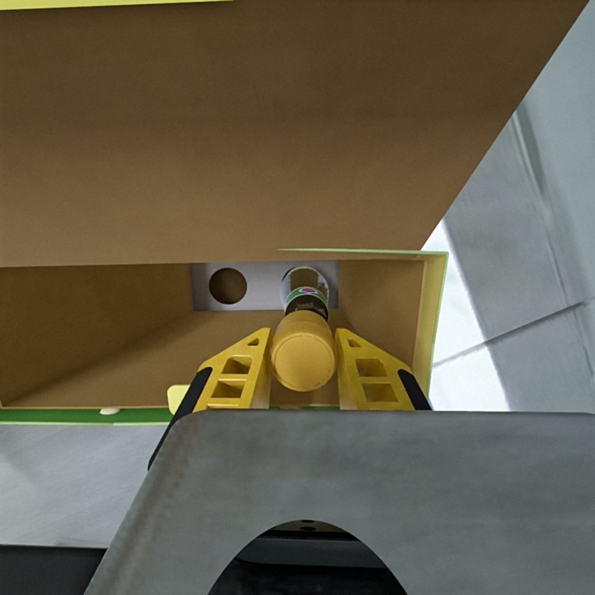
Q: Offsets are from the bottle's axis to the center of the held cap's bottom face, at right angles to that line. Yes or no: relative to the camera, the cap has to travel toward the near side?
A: Yes
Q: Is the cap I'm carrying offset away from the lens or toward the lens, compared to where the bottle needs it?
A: It's offset away from the lens.
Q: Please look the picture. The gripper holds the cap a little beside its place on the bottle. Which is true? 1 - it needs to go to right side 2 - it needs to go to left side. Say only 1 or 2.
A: 1
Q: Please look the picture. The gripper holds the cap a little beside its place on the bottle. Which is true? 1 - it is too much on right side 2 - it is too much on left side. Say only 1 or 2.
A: 2
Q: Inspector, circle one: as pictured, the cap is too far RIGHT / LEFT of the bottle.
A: Left
